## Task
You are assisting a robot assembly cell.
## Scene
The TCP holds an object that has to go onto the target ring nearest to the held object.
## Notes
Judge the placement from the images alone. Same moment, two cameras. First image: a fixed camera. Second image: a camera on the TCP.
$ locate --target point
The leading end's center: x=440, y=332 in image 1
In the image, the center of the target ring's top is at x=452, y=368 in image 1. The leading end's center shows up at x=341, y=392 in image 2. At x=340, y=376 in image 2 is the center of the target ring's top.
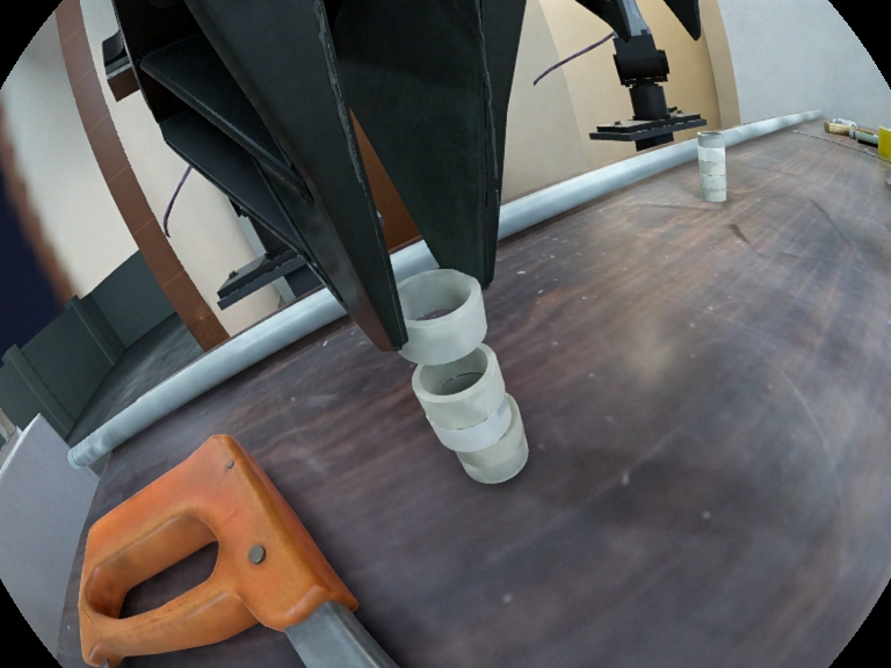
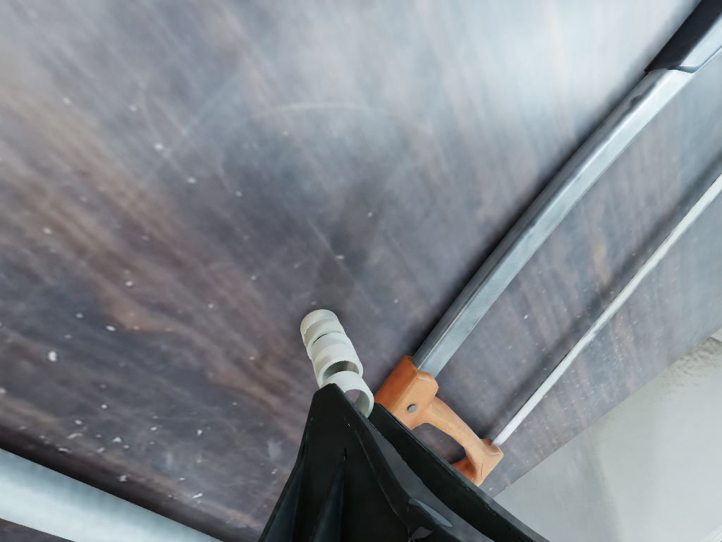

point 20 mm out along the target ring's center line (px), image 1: x=422, y=298
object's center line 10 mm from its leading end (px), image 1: x=430, y=296
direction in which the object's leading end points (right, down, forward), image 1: [0.19, 0.75, 0.63]
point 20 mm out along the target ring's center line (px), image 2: x=353, y=410
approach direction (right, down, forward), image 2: [-0.30, -0.41, 0.86]
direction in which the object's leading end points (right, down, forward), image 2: [-0.36, -0.27, 0.89]
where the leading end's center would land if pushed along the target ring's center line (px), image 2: x=336, y=377
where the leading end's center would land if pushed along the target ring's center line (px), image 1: x=453, y=362

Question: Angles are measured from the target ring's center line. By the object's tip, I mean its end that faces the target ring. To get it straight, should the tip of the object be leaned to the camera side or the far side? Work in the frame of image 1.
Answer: Lean it 7.0° to the camera side.

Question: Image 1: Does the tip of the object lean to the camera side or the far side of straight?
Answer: It leans to the far side, by 7.0°.

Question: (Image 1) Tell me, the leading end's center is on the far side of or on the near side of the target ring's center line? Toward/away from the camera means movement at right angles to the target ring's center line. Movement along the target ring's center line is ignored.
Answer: far side

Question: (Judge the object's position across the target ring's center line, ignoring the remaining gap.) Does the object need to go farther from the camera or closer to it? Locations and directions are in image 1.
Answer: Closer to the camera, by 2.1 mm.

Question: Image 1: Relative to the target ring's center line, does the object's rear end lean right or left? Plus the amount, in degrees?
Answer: 6.2° right

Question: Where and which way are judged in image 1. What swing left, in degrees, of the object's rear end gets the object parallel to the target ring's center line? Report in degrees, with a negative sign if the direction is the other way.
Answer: 6.2
